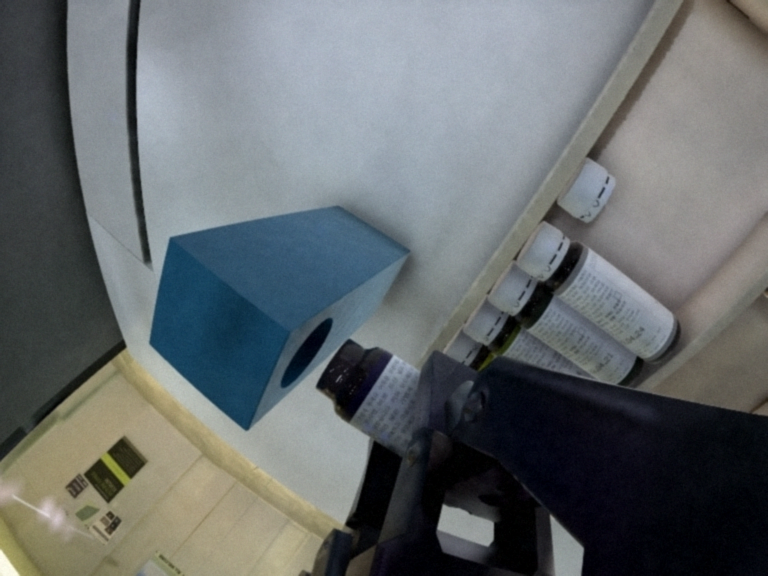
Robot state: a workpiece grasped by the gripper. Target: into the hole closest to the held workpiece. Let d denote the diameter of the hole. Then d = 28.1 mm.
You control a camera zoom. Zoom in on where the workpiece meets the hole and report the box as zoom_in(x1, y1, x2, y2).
zoom_in(230, 180, 470, 420)
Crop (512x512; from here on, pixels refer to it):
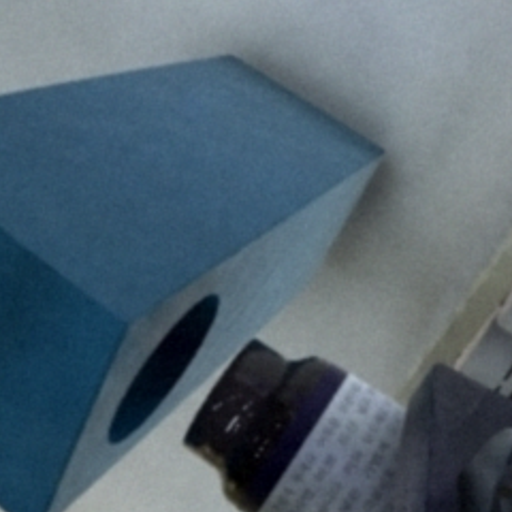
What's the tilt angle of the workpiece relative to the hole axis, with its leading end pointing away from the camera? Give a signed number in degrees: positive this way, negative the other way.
-1
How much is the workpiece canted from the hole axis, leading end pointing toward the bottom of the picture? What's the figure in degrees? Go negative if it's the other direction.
1
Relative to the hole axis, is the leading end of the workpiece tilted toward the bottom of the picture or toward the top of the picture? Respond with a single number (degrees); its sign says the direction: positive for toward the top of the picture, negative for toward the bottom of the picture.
-1
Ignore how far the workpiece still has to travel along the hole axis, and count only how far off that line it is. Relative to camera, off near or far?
Near
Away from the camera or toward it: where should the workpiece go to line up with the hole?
Away from it
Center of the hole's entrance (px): (165, 370)
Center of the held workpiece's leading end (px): (219, 392)
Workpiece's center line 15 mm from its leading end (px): (310, 452)
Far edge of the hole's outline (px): (179, 379)
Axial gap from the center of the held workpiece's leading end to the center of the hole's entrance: 10.2 mm
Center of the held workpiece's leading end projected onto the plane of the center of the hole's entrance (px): (161, 350)
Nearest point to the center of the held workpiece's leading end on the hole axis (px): (219, 408)
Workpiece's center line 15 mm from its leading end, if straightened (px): (309, 454)
